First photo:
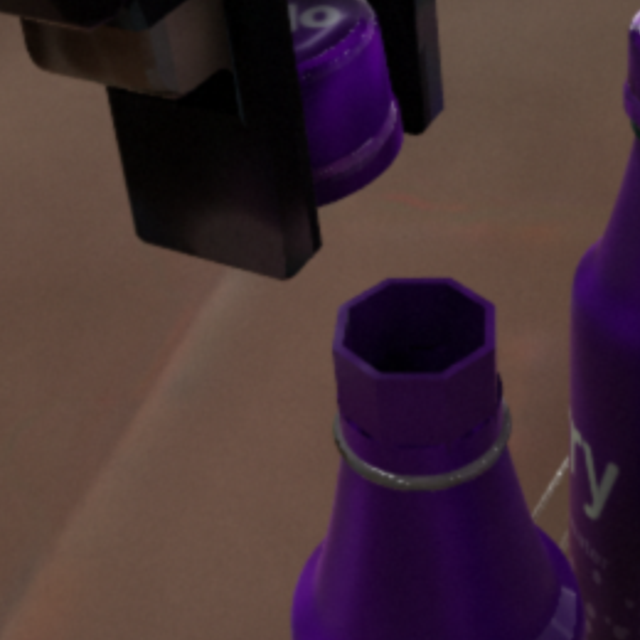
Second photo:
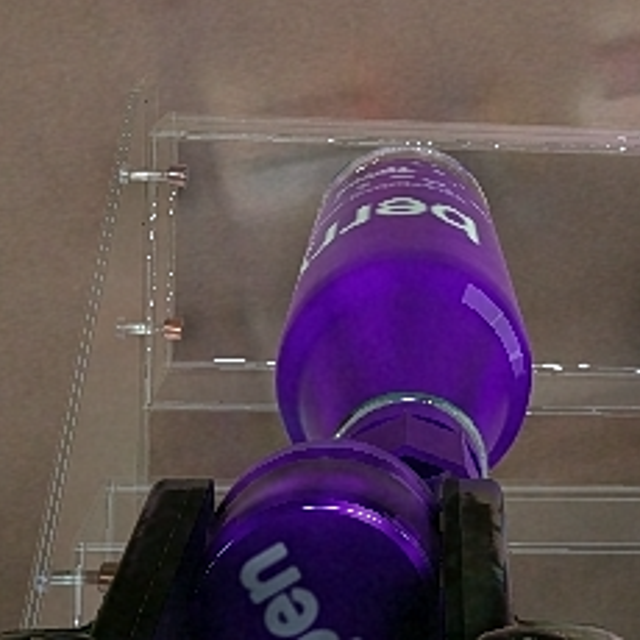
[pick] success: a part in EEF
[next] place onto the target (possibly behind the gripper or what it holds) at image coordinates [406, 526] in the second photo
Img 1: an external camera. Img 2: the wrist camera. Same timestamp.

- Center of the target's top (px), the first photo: (415, 326)
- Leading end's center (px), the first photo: (288, 151)
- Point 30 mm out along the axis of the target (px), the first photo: (401, 143)
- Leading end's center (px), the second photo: (328, 560)
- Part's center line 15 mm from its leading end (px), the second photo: (316, 616)
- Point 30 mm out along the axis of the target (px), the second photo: (407, 638)
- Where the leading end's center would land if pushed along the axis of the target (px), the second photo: (340, 453)
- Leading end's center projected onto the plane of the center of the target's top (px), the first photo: (313, 346)

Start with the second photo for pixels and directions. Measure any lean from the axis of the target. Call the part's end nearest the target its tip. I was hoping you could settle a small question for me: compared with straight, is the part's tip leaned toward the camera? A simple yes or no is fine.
No

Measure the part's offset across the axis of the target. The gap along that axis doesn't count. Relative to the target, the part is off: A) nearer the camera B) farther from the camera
A

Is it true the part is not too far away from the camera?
Yes

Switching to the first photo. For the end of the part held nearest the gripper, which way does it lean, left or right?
left

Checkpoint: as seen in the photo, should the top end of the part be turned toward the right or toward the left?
right

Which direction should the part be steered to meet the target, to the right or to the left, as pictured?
It should be steered to the right.
